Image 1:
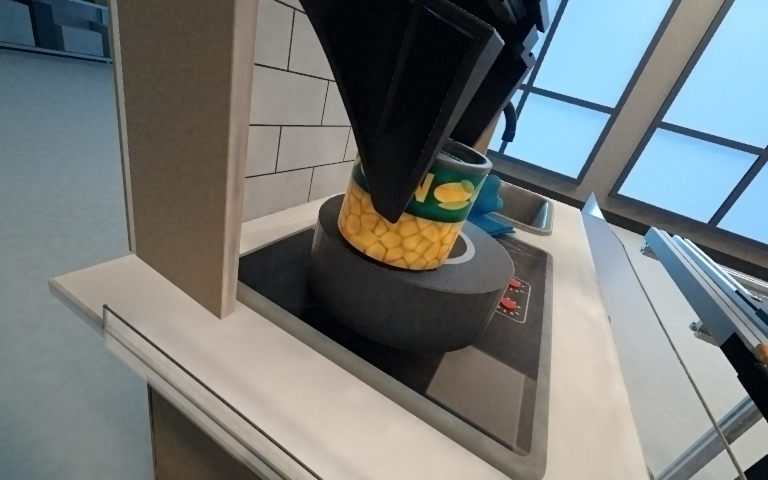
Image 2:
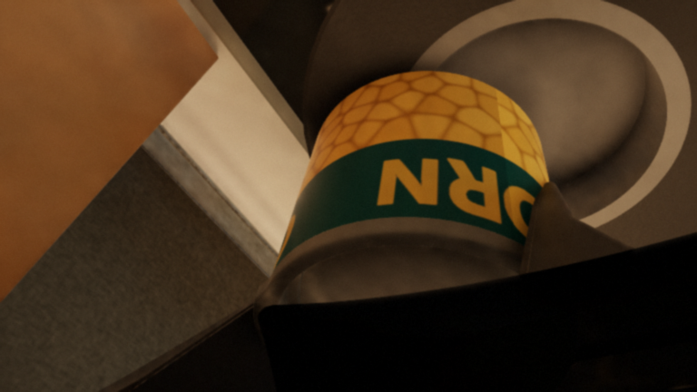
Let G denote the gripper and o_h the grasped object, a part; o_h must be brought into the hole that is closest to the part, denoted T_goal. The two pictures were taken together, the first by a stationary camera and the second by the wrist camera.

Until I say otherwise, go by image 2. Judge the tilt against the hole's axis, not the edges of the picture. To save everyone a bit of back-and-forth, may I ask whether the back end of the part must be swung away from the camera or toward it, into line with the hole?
Toward
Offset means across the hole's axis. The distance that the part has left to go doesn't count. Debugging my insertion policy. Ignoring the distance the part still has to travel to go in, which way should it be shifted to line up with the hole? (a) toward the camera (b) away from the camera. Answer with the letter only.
a
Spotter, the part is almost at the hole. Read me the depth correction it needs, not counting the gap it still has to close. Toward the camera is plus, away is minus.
+6.3 mm
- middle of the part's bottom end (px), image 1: [393, 235]
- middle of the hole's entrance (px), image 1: [417, 230]
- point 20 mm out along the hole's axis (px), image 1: [427, 202]
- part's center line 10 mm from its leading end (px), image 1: [399, 220]
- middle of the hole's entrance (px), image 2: [529, 139]
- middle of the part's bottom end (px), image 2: [424, 173]
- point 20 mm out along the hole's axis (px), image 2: [539, 183]
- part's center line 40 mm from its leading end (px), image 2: [418, 281]
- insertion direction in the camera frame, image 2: [0.16, -0.62, 0.77]
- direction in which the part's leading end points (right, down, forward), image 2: [0.14, -0.65, 0.74]
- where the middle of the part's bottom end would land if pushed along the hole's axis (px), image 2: [424, 166]
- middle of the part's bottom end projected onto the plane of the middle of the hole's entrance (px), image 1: [391, 241]
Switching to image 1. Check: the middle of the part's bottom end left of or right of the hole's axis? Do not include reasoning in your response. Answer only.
left
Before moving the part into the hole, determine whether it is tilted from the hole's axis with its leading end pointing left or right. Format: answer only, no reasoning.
left
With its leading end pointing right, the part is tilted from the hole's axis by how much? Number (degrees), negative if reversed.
-3
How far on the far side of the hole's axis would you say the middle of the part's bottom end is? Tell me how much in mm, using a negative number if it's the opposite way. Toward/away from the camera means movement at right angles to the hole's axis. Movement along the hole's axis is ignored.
-26.8
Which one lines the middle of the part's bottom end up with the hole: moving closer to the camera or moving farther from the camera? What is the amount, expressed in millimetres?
farther, 26.8 mm
